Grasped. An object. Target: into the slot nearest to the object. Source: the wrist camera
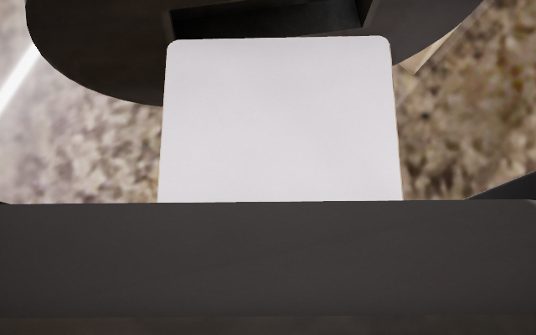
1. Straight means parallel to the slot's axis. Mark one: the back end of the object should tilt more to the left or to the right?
right
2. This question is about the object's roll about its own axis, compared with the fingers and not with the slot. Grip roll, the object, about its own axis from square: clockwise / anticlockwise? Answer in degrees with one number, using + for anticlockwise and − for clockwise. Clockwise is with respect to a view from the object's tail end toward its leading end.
0
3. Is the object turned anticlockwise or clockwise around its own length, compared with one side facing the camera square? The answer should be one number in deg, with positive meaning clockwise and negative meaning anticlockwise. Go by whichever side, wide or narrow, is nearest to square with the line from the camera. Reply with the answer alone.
-1
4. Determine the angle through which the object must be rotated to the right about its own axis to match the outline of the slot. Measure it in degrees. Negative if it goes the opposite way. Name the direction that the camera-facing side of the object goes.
4
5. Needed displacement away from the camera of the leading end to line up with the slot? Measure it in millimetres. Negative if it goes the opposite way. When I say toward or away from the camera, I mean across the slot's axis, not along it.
21
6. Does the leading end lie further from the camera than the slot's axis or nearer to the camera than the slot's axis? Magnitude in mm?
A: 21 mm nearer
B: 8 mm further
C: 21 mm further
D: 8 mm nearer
A
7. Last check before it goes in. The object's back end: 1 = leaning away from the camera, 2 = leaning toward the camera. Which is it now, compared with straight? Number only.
2
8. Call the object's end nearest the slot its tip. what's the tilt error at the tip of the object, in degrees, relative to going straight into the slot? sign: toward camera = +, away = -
-7°
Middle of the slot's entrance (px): (272, 19)
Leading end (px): (278, 58)
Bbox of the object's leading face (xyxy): [168, 34, 388, 79]
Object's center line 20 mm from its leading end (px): (279, 135)
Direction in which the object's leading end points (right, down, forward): [0.00, -0.93, 0.37]
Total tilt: 11°
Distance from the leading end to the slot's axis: 21 mm
